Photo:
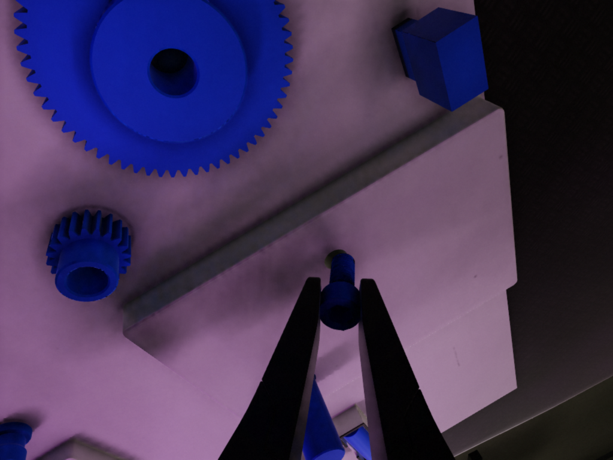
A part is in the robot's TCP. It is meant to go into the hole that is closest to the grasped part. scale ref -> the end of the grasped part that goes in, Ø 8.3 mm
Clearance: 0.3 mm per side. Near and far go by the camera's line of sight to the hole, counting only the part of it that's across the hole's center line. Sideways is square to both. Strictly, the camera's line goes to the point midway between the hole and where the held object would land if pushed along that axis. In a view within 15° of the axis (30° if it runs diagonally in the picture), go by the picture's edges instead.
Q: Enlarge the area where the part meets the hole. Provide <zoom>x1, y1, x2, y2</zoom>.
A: <zoom>300, 200, 420, 320</zoom>
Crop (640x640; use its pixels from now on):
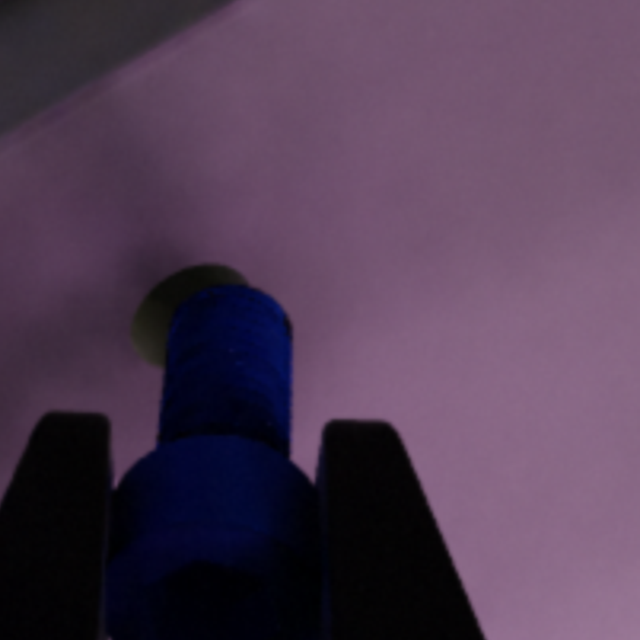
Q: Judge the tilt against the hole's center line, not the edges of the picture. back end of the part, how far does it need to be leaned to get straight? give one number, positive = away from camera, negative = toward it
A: +19°
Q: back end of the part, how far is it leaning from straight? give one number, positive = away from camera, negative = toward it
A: -19°
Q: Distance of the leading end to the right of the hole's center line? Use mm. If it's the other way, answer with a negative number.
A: 1.7
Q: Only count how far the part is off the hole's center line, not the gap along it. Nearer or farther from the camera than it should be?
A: nearer
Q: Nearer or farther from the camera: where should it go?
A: farther
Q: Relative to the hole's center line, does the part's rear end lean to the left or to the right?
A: left
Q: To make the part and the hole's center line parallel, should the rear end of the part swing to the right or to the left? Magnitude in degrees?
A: 20 deg right
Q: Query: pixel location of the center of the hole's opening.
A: [192, 317]
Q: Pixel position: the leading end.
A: [230, 331]
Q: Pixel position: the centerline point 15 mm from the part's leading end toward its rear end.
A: [218, 469]
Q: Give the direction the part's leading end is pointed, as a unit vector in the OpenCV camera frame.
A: [0.13, -0.49, 0.86]
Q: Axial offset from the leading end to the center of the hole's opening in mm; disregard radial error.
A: 5.7 mm
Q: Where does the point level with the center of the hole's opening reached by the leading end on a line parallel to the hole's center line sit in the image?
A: [197, 280]
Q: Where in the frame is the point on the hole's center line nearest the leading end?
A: [225, 369]
